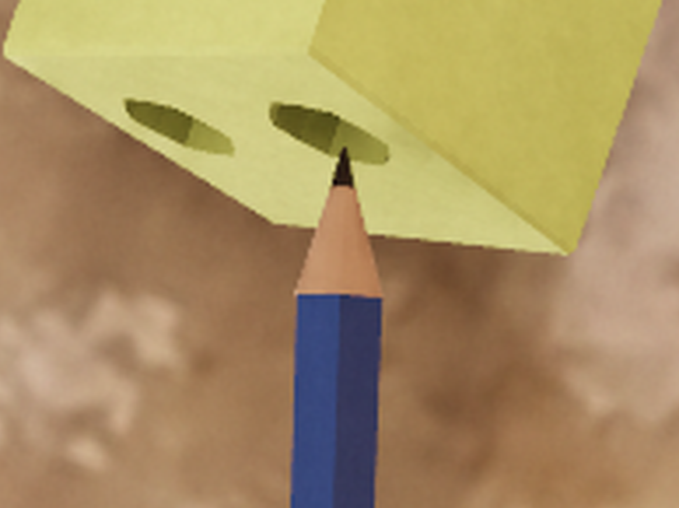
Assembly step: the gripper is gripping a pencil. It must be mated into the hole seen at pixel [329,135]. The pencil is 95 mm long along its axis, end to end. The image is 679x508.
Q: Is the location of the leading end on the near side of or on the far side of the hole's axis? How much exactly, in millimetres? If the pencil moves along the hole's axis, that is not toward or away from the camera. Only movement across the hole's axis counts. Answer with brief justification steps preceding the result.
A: Leading end at [344, 147], hole at [329, 135]
Gap along the axis ≈ 2.6 mm
Pushed straight in, it lands at [355, 114]
Its miss has a component of 28.5 px to the near side
Scale that way ≈ 3.96 px/mm
Offset = 28.5 / 3.96 = 7.2 mm
Answer: 7.2 mm to the near side
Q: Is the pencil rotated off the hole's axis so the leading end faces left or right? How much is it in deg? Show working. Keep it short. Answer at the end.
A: Leading end at [344, 147]
20 mm back along its center line: [335, 417]
If it were straight, that would be at [257, 400]
The difference has a component of 80.2 px right
At about 13.24 px/mm, that's 80.2 / 13.24 = 6.1 mm
Its tail end leans asin(6.1 / 20) = 18° that way, so its leading end points left
Answer: 18 degrees left
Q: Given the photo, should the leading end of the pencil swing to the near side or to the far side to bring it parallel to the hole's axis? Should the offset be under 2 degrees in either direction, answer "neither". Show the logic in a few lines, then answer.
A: If it were straight, the pencil would be seen about 74° from end-on
It's seen about 80° from end-on
Its tail end leans 80 - 74 = 6° to the far side, so its leading end points to the near side
Answer: far side
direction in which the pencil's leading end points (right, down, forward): [0.04, -0.99, -0.14]
